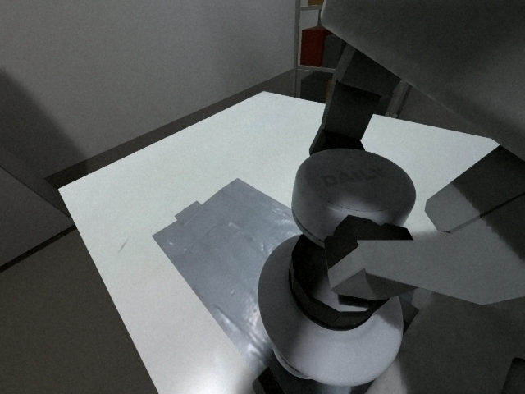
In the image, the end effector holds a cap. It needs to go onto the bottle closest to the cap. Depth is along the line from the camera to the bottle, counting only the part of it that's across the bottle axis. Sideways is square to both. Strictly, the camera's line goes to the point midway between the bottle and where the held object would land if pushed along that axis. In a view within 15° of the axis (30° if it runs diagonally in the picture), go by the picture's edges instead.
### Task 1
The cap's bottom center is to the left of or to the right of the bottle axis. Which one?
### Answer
left
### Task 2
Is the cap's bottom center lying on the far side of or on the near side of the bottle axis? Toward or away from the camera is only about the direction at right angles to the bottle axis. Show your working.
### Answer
Bottom at (340, 210), bottle at (339, 262)
Gap along the axis ≈ 5.9 mm
Pushed straight on, it lands at (337, 218)
Its miss has a component of 39.3 px to the far side
Scale that way ≈ 2.06 px/mm
Offset = 39.3 / 2.06 = 19.1 mm
Answer: far side
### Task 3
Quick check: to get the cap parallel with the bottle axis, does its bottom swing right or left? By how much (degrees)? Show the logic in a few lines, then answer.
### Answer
Bottom at (340, 210)
10 mm back along its center line: (346, 193)
If it were straight, that would be at (346, 193)
The difference has a component of 0.0 px left
At about 2.88 px/mm, that's 0.0 / 2.88 = 0.0 mm
Its top leans asin(0.0 / 10) = 0° that way
Answer: 0°
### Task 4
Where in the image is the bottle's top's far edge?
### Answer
(352, 228)
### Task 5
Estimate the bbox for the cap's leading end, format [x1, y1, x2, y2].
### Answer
[291, 178, 396, 255]
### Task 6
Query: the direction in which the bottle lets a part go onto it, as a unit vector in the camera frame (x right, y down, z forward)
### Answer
[0.08, 0.68, 0.73]
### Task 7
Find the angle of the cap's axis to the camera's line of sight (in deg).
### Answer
43
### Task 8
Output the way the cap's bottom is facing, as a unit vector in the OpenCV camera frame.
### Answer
[0.07, 0.70, 0.71]
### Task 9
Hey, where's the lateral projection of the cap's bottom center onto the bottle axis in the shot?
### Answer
(342, 255)
